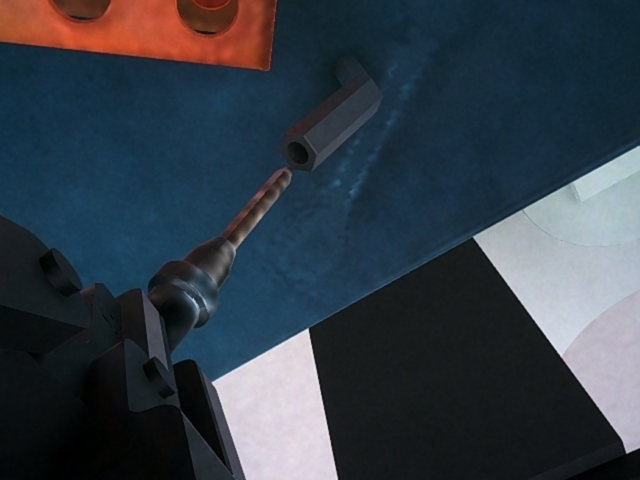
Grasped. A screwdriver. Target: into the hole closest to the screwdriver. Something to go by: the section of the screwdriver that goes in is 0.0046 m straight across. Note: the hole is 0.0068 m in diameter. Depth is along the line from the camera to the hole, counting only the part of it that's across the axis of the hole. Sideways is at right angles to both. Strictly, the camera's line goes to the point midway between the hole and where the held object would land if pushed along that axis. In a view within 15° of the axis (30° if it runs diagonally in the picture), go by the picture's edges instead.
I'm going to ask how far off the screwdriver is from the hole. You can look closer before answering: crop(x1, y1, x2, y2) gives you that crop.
crop(180, 90, 350, 260)
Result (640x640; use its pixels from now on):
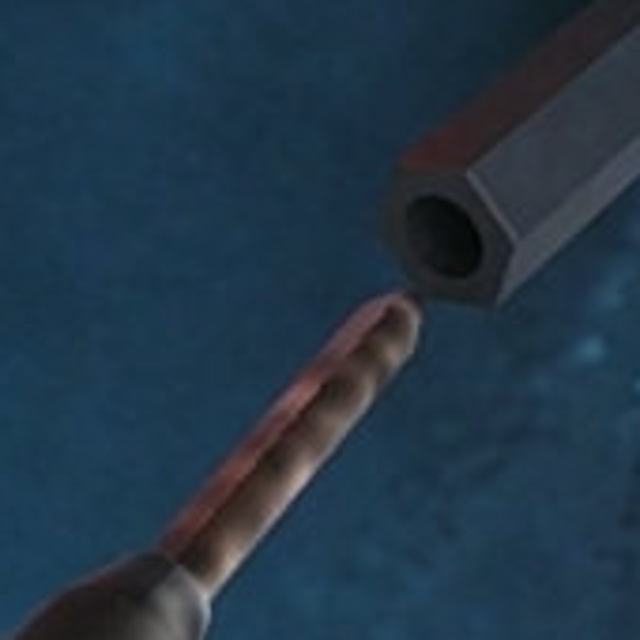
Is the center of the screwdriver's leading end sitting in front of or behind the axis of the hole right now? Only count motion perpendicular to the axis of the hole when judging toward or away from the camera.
in front
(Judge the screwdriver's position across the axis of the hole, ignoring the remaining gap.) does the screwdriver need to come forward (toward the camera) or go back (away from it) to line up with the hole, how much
back, 4 mm
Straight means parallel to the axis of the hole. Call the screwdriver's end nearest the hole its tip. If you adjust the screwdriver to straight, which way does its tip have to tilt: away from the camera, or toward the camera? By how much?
Toward the camera, 7 degrees
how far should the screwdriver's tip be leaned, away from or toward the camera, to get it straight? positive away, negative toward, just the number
-7°
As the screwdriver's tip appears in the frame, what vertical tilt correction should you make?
Tip tilted down
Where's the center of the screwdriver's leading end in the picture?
(409, 301)
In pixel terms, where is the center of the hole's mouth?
(443, 237)
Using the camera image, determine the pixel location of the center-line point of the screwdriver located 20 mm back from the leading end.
(273, 463)
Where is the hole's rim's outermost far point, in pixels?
(418, 259)
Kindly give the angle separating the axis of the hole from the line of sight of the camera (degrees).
45°
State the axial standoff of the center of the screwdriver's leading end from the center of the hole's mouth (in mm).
11 mm
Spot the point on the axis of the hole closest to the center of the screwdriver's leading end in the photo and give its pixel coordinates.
(358, 310)
